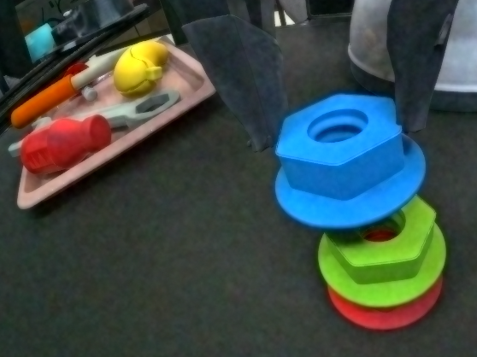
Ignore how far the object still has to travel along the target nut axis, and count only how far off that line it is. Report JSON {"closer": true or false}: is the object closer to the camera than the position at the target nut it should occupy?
{"closer": false}
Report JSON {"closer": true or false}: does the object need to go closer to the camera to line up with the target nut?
{"closer": true}
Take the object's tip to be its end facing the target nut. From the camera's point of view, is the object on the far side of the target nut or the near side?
The far side
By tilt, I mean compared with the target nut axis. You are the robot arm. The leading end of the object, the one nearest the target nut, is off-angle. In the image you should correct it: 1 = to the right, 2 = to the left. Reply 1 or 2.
2
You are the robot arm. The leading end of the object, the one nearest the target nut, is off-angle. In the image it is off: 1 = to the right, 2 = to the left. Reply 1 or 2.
1
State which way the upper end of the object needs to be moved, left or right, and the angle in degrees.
Right, 4 degrees
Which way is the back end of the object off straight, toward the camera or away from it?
Away from the camera, by 3°.
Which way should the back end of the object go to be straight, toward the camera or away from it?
Toward the camera, by 3°.
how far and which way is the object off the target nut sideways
5.4 mm left
